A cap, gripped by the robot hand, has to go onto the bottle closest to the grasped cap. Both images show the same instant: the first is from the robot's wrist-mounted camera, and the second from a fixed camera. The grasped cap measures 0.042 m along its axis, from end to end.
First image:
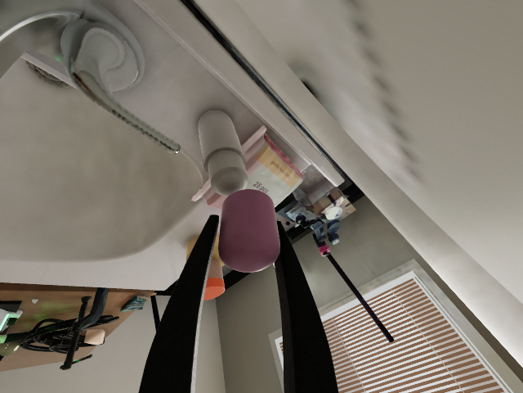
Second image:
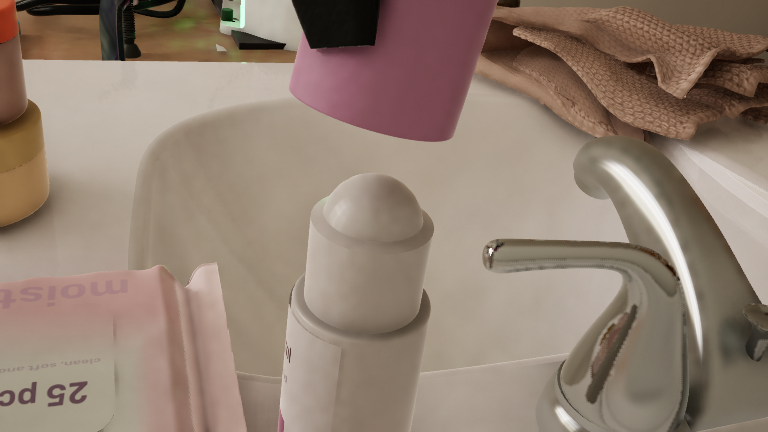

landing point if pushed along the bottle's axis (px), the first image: (242, 190)
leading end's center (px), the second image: (371, 110)

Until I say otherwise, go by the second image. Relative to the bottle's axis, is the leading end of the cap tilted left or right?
left

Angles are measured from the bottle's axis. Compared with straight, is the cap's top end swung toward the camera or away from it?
The top end is swung away from the camera.

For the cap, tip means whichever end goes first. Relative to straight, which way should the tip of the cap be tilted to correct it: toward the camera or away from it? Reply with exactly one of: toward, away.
away
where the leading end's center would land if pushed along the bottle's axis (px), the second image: (361, 191)
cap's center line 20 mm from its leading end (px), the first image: (249, 231)
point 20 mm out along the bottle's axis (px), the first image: (237, 211)

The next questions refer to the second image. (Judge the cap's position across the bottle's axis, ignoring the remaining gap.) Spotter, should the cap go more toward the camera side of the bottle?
No
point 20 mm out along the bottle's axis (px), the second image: (389, 99)
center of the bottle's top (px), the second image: (378, 179)
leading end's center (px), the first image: (248, 209)
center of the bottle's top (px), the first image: (232, 191)
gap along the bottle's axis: 19.8 mm

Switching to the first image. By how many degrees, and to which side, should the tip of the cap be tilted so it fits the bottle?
11° to the left

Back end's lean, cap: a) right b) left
b

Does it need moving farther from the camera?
No.

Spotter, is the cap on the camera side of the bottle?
No

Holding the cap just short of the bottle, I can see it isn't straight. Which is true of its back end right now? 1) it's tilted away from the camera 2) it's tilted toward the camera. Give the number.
2

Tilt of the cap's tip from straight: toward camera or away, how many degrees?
Away, 6°
